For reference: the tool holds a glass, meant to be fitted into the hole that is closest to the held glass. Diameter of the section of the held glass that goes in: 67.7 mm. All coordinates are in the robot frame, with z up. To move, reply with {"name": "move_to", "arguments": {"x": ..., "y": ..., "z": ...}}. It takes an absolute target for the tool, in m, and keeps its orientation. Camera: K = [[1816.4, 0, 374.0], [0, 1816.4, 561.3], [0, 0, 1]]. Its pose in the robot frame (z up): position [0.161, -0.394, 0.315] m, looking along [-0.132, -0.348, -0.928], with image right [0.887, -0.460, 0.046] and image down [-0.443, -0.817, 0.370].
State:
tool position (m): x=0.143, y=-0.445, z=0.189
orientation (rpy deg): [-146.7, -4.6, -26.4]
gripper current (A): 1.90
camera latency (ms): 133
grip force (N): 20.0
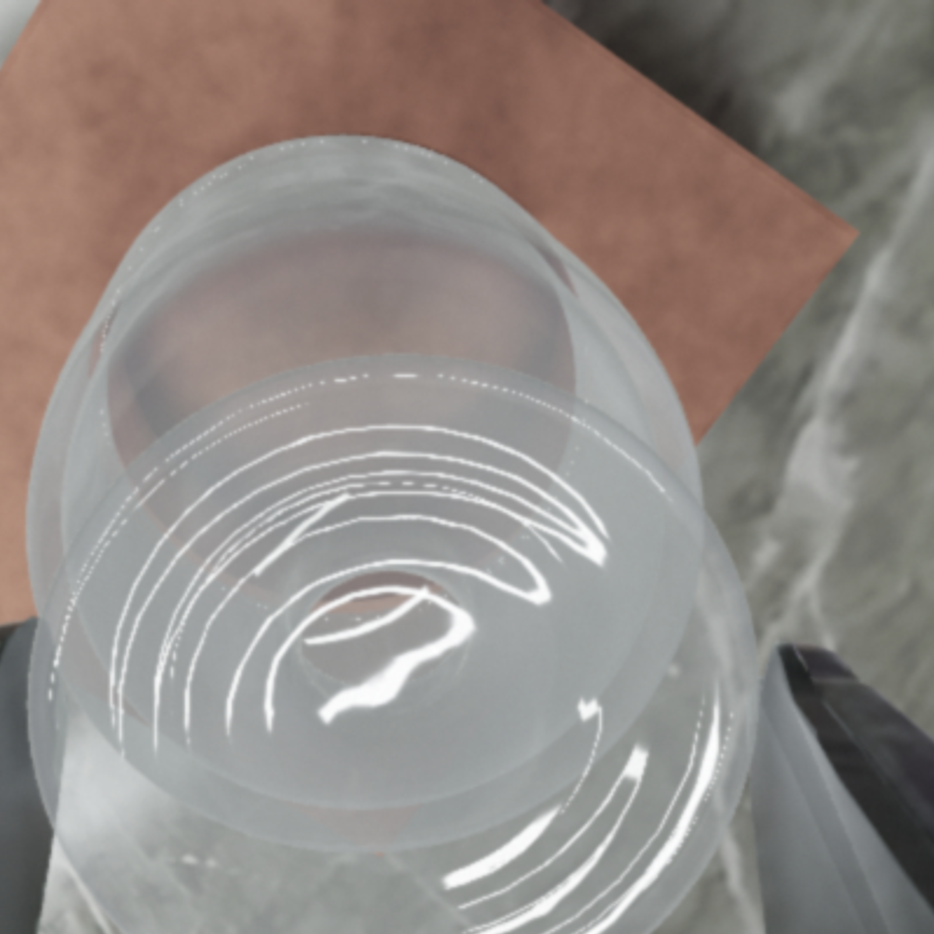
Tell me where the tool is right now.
x=0.143, y=-0.445, z=0.189

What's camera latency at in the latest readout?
133 ms

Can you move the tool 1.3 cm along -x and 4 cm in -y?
{"name": "move_to", "arguments": {"x": 0.130, "y": -0.485, "z": 0.189}}

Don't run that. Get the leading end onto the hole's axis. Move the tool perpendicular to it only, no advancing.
{"name": "move_to", "arguments": {"x": 0.142, "y": -0.450, "z": 0.189}}
